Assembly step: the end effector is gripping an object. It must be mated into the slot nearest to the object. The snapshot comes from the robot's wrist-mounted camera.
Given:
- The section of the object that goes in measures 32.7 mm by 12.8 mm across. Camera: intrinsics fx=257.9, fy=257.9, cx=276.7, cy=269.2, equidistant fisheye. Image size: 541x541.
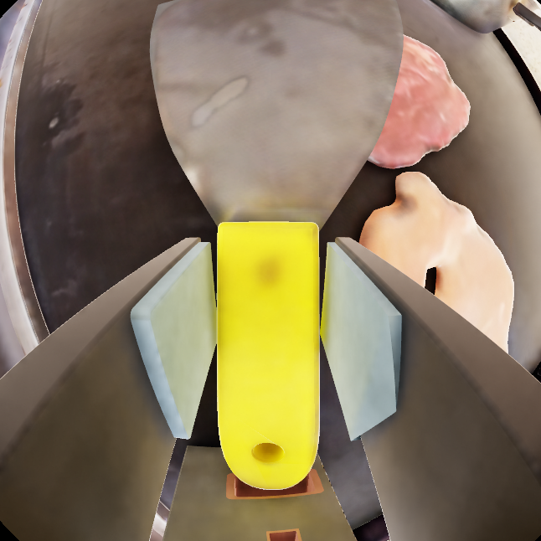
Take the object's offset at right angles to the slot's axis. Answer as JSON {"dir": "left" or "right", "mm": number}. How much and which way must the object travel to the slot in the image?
{"dir": "right", "mm": 1.6}

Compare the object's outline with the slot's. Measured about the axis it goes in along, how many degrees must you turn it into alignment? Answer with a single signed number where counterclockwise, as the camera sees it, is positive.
+10.4 degrees

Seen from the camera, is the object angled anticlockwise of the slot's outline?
No

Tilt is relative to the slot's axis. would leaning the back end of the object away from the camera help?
yes
